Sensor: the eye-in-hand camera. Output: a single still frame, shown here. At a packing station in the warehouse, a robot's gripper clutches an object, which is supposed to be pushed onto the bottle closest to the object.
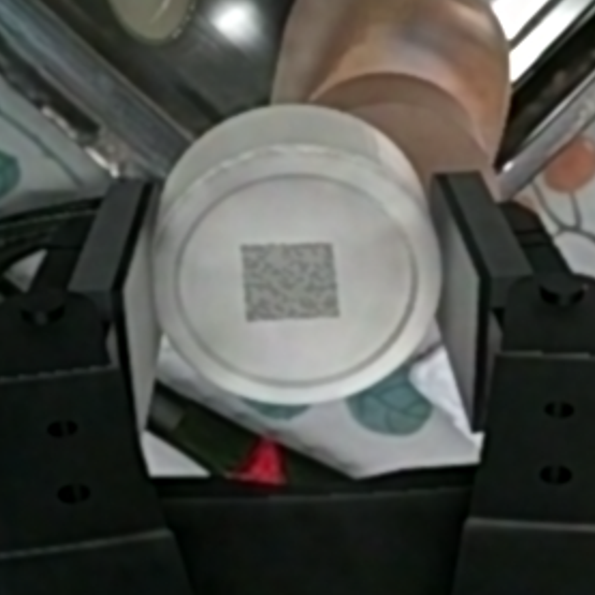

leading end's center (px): (292, 232)
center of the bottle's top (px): (389, 210)
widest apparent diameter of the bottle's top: 223 px
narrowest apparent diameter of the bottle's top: 202 px
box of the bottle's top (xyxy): [277, 104, 500, 307]
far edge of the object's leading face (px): (296, 348)
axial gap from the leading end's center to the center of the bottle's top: 13 mm
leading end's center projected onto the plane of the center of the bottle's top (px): (295, 199)
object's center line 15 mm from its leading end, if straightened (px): (288, 276)
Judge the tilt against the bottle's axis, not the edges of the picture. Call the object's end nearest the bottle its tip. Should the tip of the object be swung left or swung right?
It should be swung right.
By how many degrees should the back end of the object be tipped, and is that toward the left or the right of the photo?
4°, toward the left.
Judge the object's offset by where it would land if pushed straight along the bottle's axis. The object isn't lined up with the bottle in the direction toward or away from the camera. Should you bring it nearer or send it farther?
Farther
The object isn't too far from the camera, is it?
No, it isn't.
